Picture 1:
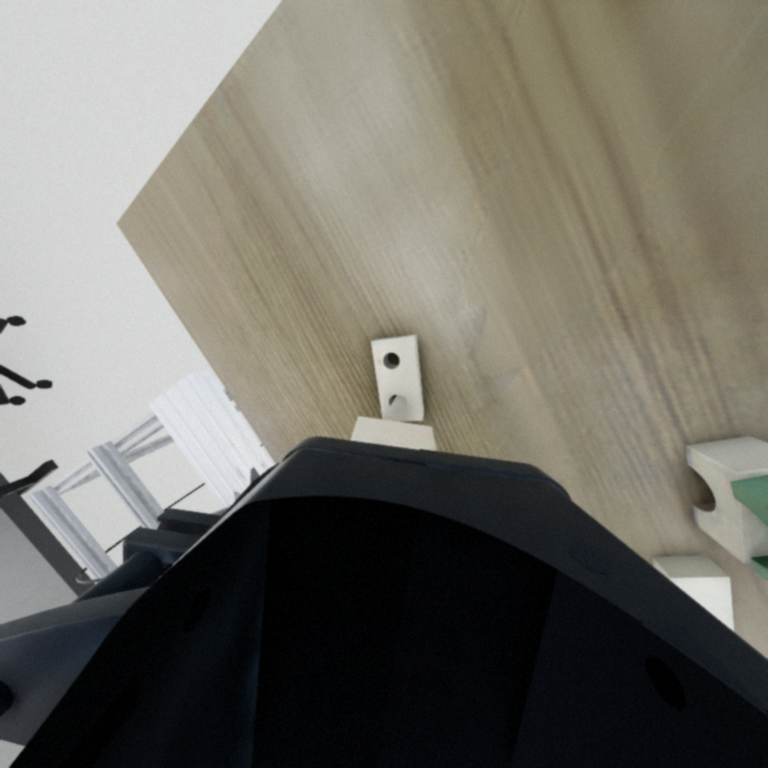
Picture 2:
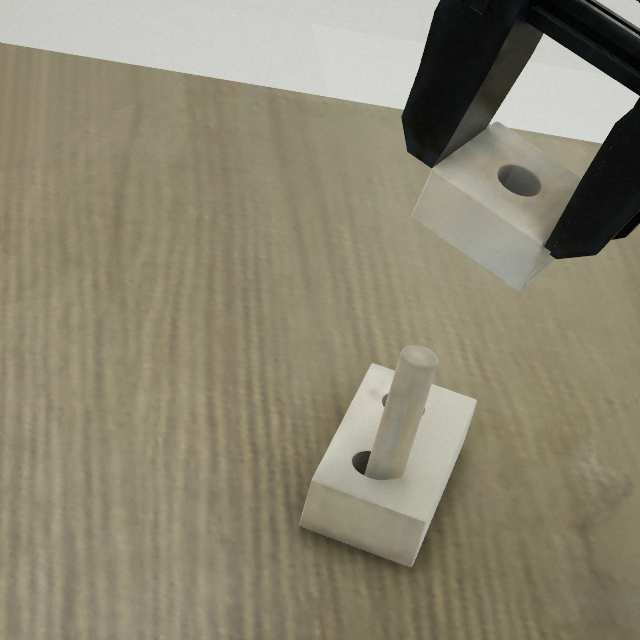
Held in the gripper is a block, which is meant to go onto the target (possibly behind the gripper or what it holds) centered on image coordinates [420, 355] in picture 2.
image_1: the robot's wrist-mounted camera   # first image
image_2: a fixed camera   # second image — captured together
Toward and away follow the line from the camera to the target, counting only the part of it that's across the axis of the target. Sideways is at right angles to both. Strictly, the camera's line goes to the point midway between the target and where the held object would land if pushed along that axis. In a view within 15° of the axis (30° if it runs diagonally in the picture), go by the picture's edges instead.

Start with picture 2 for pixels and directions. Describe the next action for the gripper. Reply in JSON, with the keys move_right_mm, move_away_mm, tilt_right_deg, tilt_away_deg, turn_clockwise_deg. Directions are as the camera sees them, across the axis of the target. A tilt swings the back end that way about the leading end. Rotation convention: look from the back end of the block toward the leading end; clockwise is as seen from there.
{"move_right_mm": -7.8, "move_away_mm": -2.7, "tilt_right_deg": -7, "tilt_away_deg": 10, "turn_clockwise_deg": 0}
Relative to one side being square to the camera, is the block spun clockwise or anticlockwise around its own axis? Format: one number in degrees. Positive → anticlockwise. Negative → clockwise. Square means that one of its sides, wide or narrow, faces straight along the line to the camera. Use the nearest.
-14
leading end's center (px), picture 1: [390, 449]
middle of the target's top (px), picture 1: [391, 421]
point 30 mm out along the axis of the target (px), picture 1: [378, 448]
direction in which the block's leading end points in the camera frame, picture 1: [0.07, -0.41, 0.91]
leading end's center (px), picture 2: [495, 228]
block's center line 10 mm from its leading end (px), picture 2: [511, 196]
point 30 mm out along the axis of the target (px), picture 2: [453, 246]
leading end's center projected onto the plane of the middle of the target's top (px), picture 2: [453, 359]
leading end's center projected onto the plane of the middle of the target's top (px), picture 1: [403, 415]
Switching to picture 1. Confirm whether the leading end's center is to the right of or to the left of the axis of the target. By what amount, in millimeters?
right, 5.1 mm
